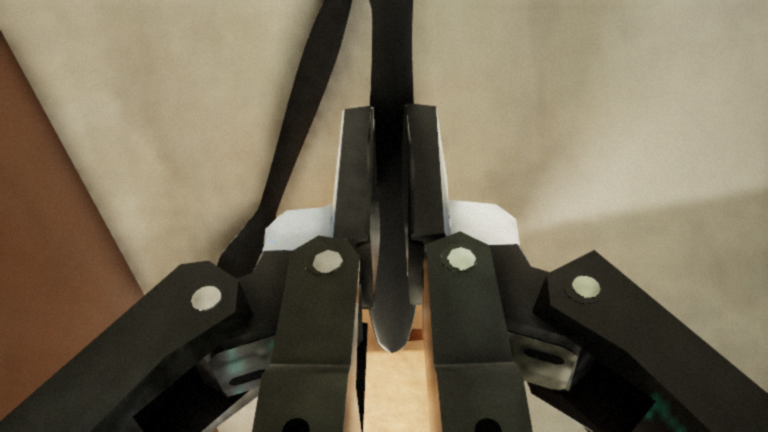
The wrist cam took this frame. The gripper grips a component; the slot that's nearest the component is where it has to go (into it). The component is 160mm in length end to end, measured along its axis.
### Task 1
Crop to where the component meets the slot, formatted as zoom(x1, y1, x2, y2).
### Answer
zoom(270, 192, 510, 432)
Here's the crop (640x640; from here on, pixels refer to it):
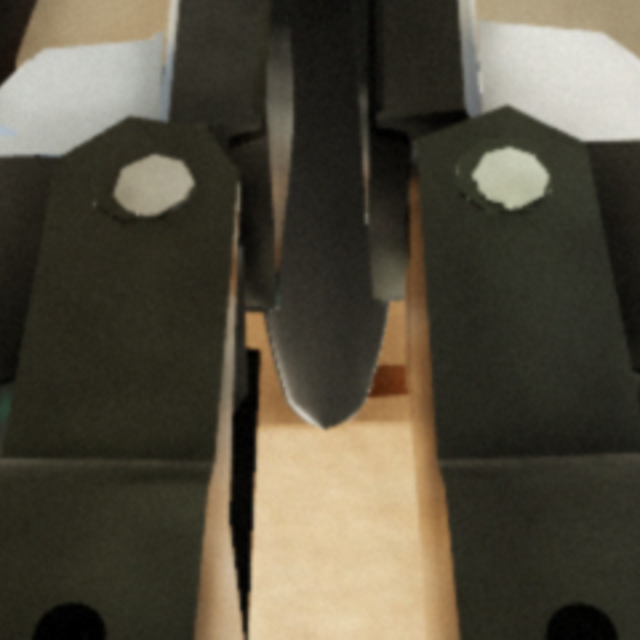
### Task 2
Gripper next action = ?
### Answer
Shift the component 4.3 mm right and 8.0 mm away from the camera. Then guide it straight in.
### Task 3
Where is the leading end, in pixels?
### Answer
x=326, y=420
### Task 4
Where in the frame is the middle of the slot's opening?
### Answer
x=365, y=380
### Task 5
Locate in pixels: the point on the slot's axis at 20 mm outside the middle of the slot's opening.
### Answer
x=362, y=235
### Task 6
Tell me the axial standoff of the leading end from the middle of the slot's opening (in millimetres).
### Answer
2.2 mm
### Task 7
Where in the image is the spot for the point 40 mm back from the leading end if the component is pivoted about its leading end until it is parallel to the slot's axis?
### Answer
x=313, y=100
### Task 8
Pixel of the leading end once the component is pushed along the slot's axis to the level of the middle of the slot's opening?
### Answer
x=326, y=436
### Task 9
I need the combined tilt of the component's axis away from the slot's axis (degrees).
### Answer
1.1 degrees
